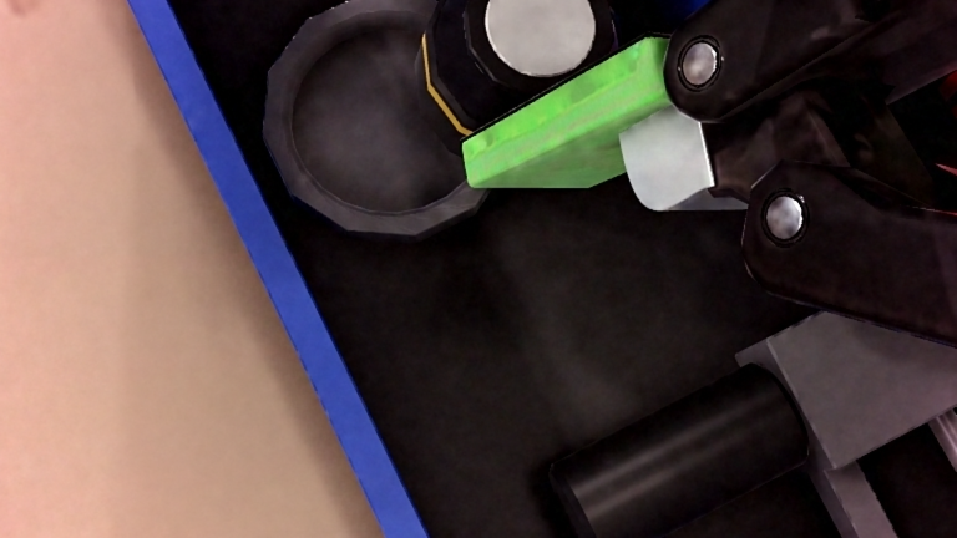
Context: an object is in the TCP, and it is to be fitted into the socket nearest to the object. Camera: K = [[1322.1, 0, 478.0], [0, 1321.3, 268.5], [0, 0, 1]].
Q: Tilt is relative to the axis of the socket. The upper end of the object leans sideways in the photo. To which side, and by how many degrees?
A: Right, 6°

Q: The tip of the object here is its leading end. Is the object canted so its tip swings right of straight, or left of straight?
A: Left

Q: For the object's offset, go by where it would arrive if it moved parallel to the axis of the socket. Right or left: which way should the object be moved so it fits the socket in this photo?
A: left

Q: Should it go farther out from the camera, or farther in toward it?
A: Farther in toward the camera, 6 mm.

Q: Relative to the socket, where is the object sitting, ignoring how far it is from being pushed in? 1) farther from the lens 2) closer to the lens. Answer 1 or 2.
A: 1

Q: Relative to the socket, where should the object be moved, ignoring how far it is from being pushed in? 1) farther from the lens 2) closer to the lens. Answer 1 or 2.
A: 2
